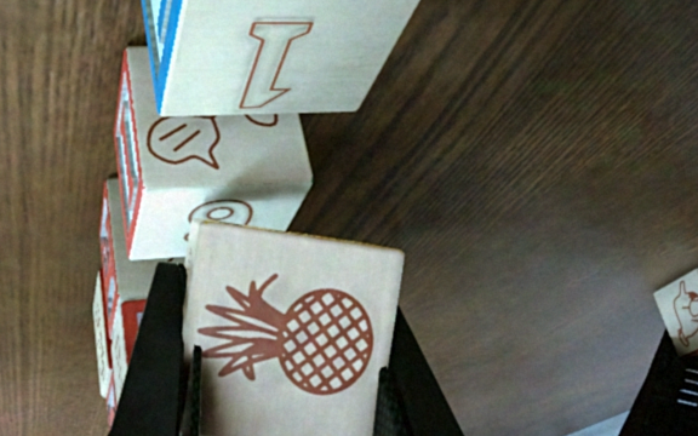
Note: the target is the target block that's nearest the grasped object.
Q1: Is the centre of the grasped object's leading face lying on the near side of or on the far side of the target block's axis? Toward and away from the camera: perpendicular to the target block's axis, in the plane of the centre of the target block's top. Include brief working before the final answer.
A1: Leading end at (289, 232), target block at (216, 225)
Gap along the axis ≈ 11.6 mm
Pushed straight on, it lands at (276, 168)
Its miss has a component of 45.1 px to the near side
Scale that way ≈ 2.52 px/mm
Offset = 45.1 / 2.52 = 17.9 mm
Answer: near side
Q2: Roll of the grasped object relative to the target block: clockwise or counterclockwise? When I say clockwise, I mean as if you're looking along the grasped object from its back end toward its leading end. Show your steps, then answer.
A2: Across its leading end, its midline runs from (195, 218) to (380, 246)
Matched to the target block, that would run from (196, 218) to (378, 245)
So it's rolled about 6° counterclockwise
Answer: counterclockwise
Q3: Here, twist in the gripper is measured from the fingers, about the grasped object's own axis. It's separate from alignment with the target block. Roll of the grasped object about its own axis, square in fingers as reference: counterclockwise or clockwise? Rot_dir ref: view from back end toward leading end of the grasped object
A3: counterclockwise
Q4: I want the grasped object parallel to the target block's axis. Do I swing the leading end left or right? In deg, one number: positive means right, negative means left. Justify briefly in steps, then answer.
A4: Leading end at (289, 232)
20 mm back along its center line: (270, 358)
If it were straight, that would be at (314, 355)
The difference has a component of 42.6 px left
At about 6.58 px/mm, that's 42.6 / 6.58 = 6.5 mm
Its back end leans asin(6.5 / 20) = 19° that way, so its leading end points right
Answer: -19
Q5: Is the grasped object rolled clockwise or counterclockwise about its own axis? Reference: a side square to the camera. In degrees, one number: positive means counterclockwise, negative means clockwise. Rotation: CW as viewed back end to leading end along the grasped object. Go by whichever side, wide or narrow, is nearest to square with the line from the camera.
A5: -9
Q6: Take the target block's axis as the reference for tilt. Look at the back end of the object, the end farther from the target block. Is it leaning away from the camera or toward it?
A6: Away
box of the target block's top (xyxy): [127, 182, 316, 263]
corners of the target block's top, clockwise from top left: (141, 190), (316, 182), (275, 252), (127, 263)
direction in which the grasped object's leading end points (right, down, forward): [0.15, -0.99, 0.02]
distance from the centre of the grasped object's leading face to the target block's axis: 21.5 mm
